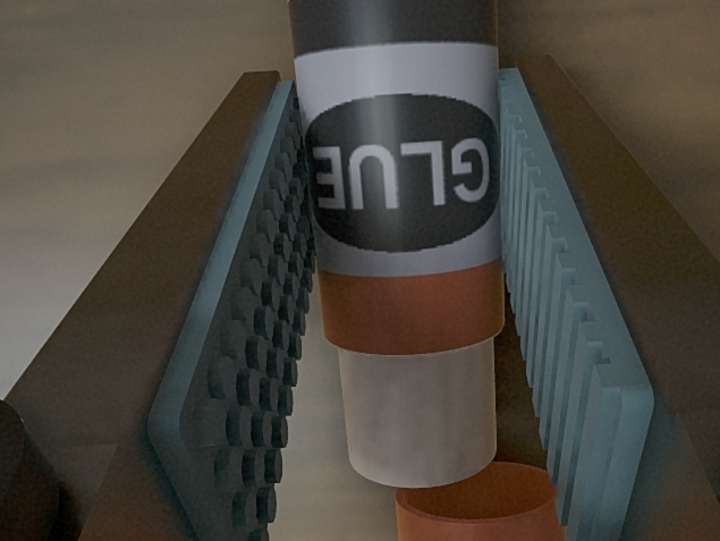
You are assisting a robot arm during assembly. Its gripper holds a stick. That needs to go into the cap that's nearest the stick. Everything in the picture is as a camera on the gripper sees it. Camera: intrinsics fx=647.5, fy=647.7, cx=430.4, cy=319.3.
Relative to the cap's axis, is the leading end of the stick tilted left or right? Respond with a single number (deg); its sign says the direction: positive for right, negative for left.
-1
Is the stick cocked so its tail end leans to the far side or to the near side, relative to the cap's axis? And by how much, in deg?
near side, 11°
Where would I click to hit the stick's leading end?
(422, 448)
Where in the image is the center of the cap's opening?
(479, 488)
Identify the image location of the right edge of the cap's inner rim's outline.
(555, 483)
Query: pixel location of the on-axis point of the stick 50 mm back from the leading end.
(400, 110)
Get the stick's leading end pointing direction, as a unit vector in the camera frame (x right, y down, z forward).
[0.06, 0.96, 0.29]
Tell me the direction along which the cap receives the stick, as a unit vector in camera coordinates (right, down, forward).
[0.07, 0.99, 0.09]
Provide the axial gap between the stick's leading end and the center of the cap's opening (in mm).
6.4 mm
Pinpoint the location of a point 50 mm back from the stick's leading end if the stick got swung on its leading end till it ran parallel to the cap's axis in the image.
(400, 119)
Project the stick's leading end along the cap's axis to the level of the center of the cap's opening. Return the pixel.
(425, 488)
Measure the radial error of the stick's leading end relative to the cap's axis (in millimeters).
8.4 mm
